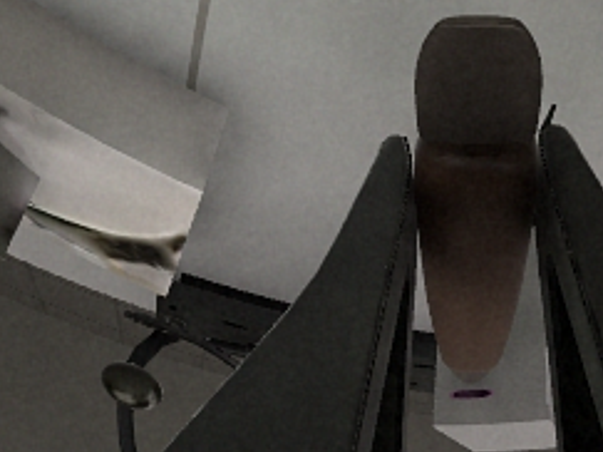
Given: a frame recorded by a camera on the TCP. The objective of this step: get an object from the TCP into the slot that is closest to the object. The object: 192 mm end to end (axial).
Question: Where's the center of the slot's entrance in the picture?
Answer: (471, 394)
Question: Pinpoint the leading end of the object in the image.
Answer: (470, 383)
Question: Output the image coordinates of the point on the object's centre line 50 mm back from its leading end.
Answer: (471, 351)
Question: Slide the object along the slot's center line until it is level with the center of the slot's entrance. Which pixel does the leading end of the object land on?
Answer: (474, 386)
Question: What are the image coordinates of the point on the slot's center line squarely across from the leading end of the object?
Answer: (467, 390)
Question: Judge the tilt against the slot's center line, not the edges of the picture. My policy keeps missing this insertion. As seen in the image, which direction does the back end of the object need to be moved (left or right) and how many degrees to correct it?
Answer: Left, 17 degrees
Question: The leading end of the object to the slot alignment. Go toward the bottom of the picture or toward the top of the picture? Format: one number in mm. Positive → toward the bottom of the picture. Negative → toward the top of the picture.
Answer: +3
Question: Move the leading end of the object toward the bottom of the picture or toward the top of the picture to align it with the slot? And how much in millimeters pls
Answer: down, 3 mm
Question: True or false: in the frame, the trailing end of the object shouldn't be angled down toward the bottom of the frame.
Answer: True
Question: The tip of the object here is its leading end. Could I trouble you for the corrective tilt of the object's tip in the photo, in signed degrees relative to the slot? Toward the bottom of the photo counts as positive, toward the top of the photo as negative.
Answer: +6°
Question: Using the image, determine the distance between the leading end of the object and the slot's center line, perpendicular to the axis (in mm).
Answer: 3 mm
